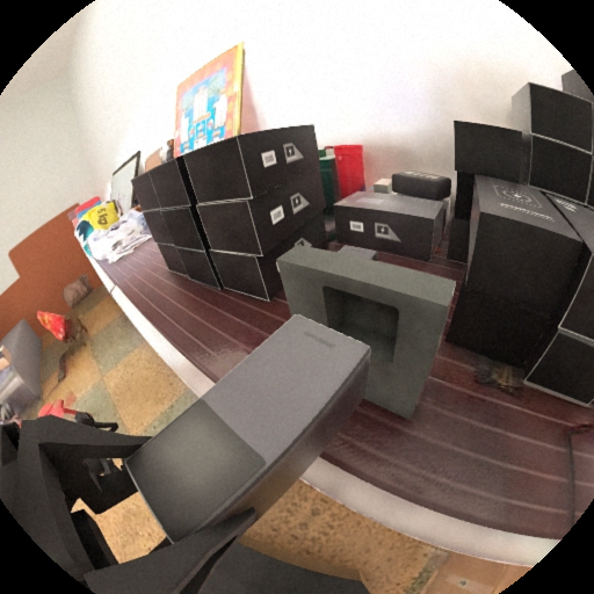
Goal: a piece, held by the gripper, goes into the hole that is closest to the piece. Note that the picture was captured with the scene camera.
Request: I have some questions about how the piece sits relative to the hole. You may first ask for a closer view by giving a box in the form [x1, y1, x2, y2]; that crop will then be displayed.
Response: [90, 200, 460, 570]
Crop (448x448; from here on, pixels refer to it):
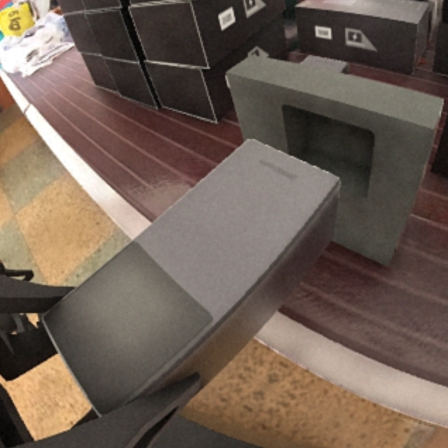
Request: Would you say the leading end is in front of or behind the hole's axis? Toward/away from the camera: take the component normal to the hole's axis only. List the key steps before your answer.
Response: Leading end at (295, 188), hole at (326, 153)
Gap along the axis ≈ 25.2 mm
Pushed straight in, it lands at (320, 156)
Its miss has a component of 6.0 px away from the viewer
Scale that way ≈ 1.11 px/mm
Offset = 6.0 / 1.11 = 5.4 mm
=> Behind
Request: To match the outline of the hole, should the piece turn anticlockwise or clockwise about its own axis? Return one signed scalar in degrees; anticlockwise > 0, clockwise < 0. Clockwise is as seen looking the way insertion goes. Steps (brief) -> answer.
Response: Across its leading end, its midline runs from (257, 169) to (338, 209)
Matched to the hole, that would run from (257, 170) to (338, 208)
So it's rolled about 2° clockwise
=> 2
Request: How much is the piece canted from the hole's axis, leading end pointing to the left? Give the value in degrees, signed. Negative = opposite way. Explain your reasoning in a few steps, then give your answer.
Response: Leading end at (295, 188)
50 mm back along its center line: (228, 261)
If it were straight, that would be at (229, 263)
The difference has a component of 2.3 px to the left
At about 2.27 px/mm, that's 2.3 / 2.27 = 1.0 mm
Its rear end leans asin(1.0 / 50) = 1° that way, so its leading end points to the right
=> -1
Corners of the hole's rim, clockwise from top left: (280, 102), (375, 131), (366, 200), (291, 168)
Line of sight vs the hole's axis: 52°
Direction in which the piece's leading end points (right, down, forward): [0.64, -0.54, 0.55]
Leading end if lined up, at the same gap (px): (301, 186)
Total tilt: 1°
